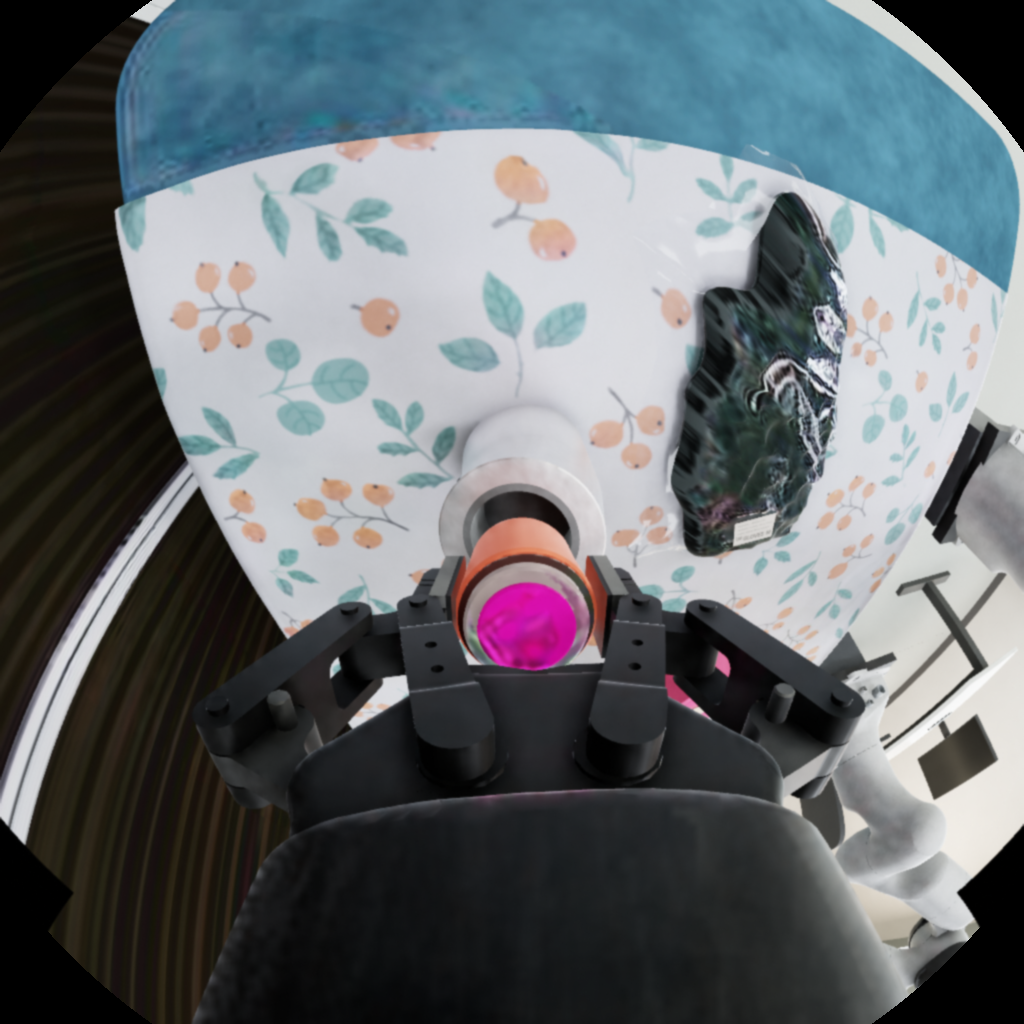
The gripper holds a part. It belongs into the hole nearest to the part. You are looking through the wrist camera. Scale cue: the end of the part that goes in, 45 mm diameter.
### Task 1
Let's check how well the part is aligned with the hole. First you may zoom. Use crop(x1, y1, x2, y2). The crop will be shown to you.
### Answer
crop(370, 340, 740, 710)
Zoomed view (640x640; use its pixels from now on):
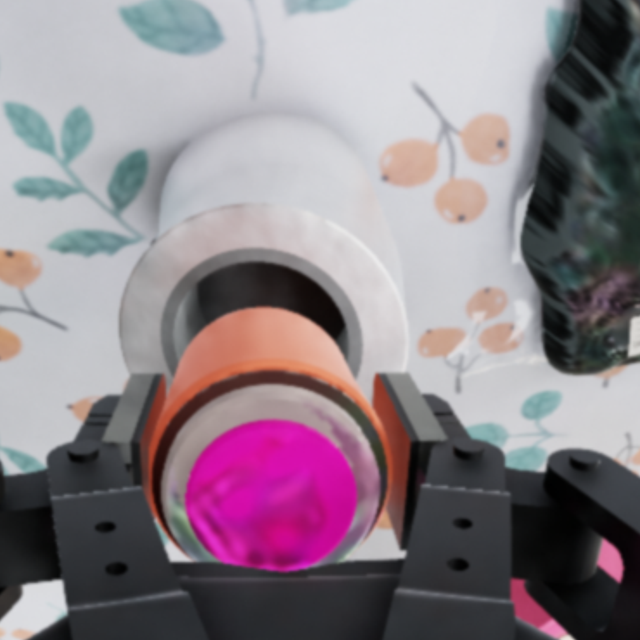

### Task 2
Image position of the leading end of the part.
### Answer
[263, 396]

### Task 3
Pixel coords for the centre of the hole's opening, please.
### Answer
[260, 345]

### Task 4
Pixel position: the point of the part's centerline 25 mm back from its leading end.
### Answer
[264, 432]

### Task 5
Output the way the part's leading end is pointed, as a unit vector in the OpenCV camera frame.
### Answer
[0.01, -0.18, 0.98]

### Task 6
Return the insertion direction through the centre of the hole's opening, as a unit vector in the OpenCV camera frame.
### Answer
[0.15, -0.41, 0.90]

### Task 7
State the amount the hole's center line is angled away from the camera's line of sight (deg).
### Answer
29

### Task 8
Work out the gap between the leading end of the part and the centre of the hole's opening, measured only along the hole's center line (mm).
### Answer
21

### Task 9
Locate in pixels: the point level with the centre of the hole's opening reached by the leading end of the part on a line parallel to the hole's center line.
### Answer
[273, 355]

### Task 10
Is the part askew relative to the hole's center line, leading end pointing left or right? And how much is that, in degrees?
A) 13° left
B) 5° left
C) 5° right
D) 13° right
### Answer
B

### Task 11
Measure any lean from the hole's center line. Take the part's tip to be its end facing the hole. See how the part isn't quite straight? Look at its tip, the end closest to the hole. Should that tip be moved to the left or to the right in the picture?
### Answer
Right

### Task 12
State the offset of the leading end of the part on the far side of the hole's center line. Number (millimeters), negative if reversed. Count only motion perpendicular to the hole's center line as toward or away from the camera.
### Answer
2

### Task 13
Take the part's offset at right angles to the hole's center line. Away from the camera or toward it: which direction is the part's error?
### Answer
Away from the camera.

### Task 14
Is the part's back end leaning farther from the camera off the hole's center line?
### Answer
no

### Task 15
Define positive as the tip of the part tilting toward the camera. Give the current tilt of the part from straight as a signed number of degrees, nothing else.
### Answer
-15
